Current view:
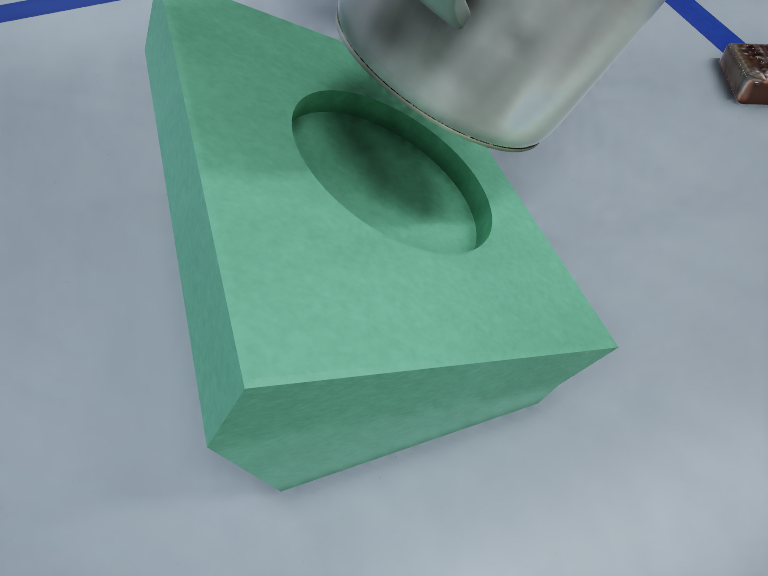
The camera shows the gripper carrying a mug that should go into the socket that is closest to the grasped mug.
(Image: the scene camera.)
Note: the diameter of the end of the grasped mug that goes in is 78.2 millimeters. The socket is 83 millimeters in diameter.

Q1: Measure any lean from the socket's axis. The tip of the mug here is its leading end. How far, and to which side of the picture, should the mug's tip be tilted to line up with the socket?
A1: 2° to the left

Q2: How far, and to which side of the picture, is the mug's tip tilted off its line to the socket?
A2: 2° to the right

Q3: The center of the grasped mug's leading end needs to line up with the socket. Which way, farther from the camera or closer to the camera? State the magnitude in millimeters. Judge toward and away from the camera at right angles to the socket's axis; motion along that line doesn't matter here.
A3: Closer, 3.1 mm

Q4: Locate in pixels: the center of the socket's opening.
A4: (400, 165)

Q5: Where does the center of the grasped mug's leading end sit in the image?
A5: (443, 74)

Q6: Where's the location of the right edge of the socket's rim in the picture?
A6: (492, 229)

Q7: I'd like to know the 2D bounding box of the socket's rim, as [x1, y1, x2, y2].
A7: [291, 90, 492, 253]

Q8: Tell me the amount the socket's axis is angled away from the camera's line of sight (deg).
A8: 62 degrees

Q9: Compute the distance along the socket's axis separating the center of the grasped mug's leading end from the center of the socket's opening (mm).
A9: 33.7 mm

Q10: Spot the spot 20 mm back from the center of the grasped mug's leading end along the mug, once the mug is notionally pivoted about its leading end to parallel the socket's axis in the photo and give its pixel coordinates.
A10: (482, 14)

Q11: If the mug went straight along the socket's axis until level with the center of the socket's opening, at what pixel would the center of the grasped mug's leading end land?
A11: (392, 155)
